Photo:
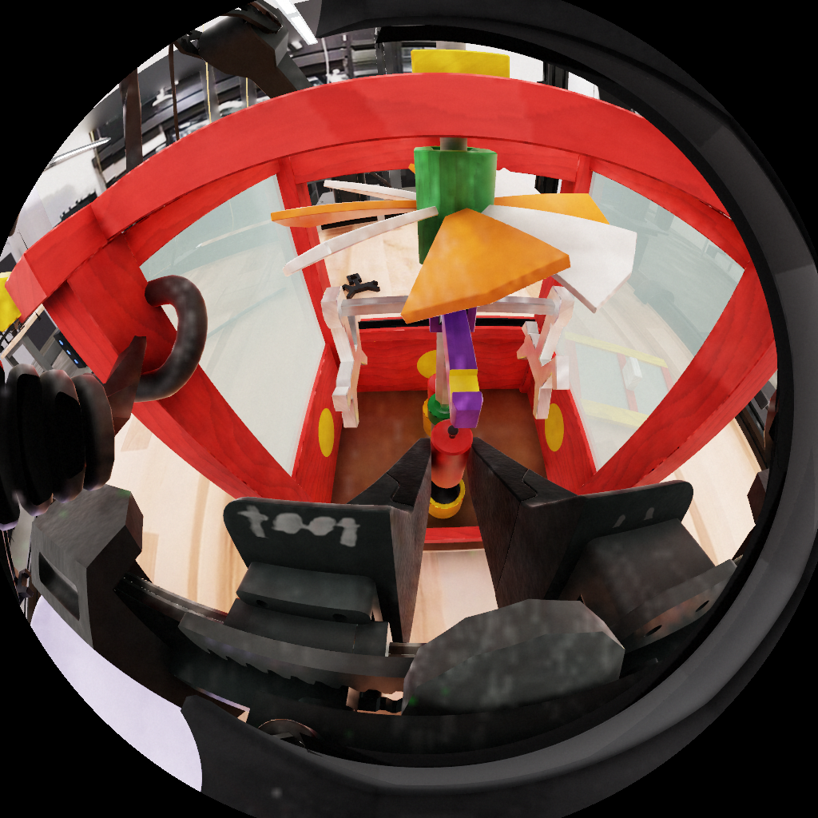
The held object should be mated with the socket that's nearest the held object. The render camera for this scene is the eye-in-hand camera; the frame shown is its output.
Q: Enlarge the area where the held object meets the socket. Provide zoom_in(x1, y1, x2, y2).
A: zoom_in(370, 420, 490, 540)
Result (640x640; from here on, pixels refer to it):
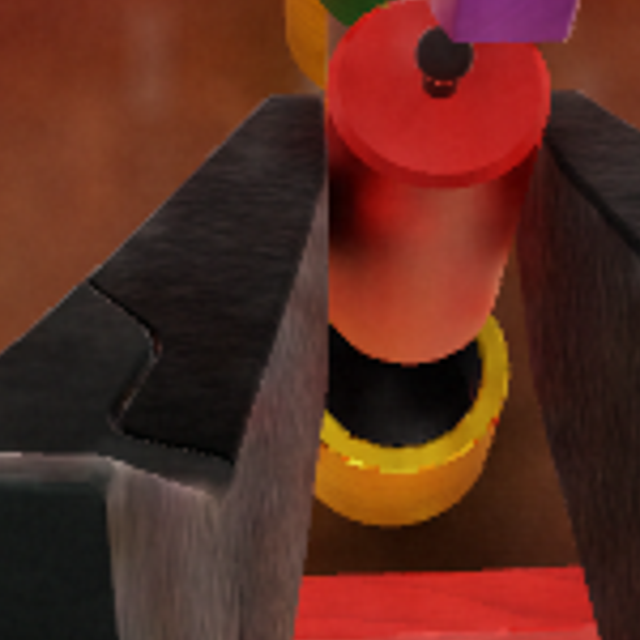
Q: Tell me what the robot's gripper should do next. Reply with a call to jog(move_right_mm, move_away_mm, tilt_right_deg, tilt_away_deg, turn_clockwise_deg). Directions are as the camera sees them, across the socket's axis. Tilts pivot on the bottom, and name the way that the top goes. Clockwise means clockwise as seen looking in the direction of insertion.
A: jog(0.1, 0.2, -1, 1, 0)
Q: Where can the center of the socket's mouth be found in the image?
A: (398, 366)
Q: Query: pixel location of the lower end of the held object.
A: (407, 283)
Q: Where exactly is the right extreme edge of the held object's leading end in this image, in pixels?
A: (495, 293)
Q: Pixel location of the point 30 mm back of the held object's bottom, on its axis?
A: (437, 98)
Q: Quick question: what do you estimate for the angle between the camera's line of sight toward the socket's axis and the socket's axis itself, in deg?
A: 21 degrees
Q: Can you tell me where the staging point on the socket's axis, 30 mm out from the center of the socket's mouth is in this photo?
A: (416, 219)
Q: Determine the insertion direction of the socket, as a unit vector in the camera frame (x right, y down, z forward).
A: [0.06, 0.59, 0.81]
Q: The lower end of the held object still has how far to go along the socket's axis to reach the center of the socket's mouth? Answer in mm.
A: 18.9 mm
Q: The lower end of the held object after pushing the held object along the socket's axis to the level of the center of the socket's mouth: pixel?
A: (396, 368)
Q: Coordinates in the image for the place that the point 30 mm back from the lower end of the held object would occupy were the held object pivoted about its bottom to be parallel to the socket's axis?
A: (430, 89)
